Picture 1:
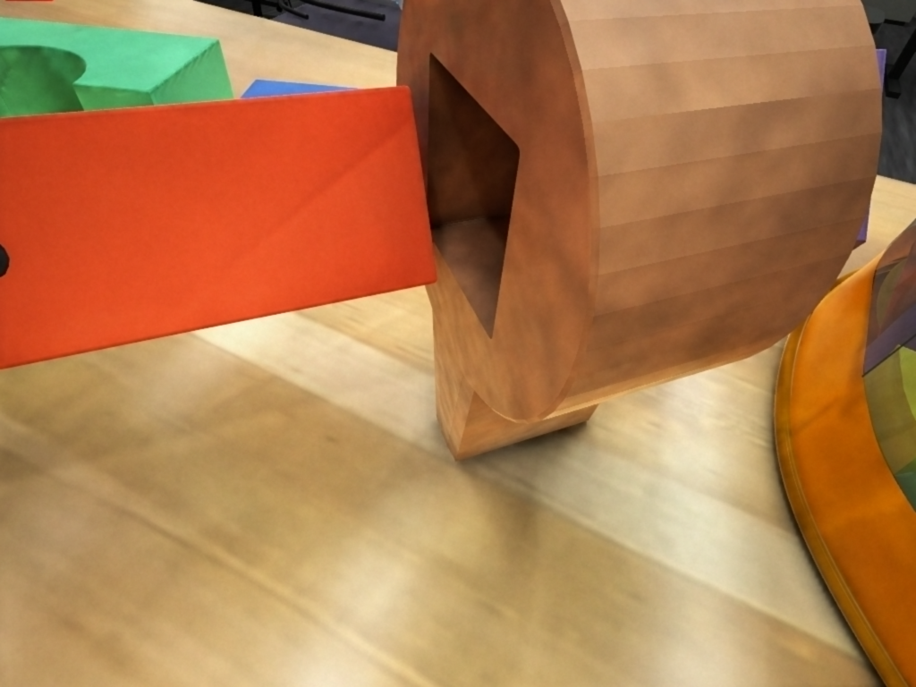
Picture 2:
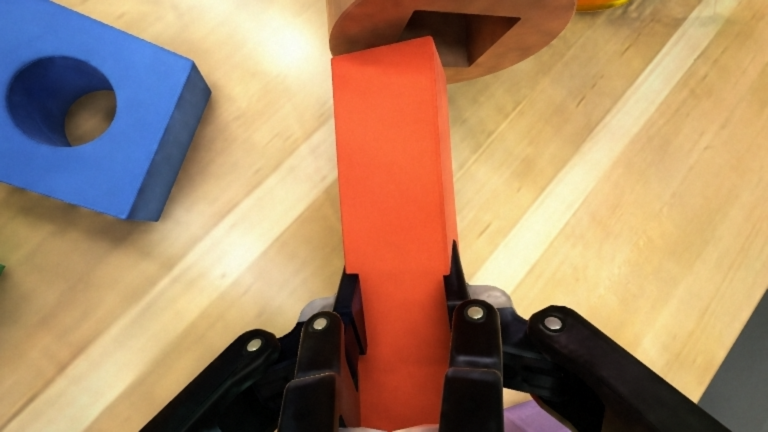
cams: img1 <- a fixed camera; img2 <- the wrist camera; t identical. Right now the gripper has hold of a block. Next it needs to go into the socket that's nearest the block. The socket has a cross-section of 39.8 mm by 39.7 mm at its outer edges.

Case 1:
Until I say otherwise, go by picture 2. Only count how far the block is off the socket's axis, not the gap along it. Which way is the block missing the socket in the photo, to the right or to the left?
It's missing it to the left.
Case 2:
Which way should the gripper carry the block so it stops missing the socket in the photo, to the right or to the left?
It should carry it to the right.
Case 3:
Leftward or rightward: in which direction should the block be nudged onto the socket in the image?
Rightward
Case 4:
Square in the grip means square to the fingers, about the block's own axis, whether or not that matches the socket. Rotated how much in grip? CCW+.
+8°
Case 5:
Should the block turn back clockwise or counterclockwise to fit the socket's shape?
clockwise
